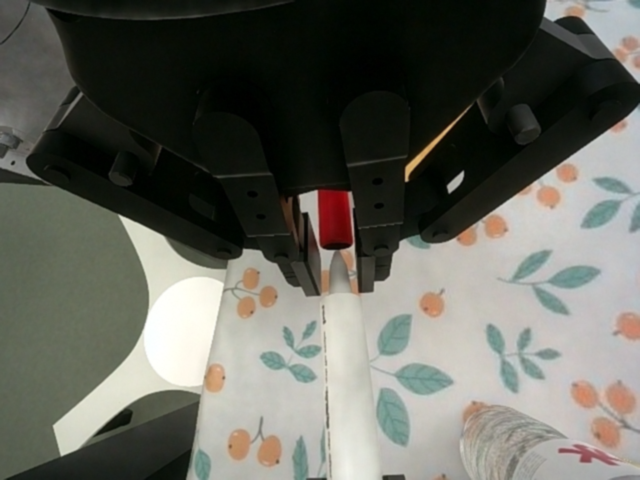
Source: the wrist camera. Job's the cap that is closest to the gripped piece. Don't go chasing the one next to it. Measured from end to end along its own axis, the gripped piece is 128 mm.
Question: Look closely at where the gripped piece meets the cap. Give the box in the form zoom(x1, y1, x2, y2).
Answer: zoom(270, 230, 370, 330)
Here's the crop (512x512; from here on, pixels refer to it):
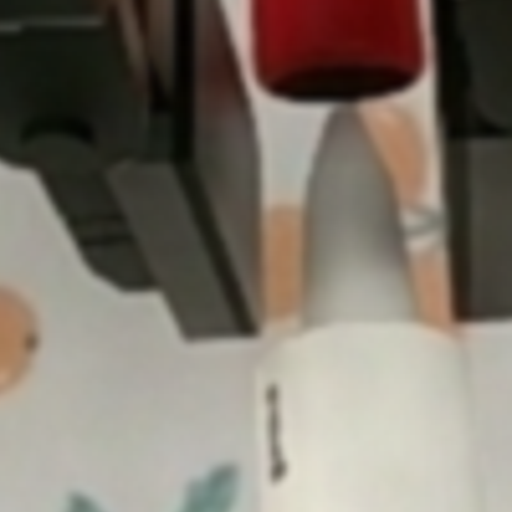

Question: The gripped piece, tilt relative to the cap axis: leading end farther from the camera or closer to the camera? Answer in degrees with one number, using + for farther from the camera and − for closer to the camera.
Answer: 21

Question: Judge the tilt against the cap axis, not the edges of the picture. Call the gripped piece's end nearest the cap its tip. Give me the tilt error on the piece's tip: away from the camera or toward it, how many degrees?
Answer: Away from the camera, 21°

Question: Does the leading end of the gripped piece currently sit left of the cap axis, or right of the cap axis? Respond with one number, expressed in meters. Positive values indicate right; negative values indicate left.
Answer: 0.0001

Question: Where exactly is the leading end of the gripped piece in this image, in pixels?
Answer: (344, 114)

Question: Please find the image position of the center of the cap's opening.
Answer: (341, 84)

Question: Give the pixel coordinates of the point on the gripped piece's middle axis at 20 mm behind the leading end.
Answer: (359, 305)

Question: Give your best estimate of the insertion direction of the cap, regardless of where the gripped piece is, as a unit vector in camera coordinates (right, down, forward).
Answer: [-0.05, -0.96, 0.28]

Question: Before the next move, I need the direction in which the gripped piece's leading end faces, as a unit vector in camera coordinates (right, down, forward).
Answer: [-0.03, -0.79, 0.61]

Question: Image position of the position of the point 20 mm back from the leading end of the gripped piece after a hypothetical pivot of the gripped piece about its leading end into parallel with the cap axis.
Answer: (359, 331)
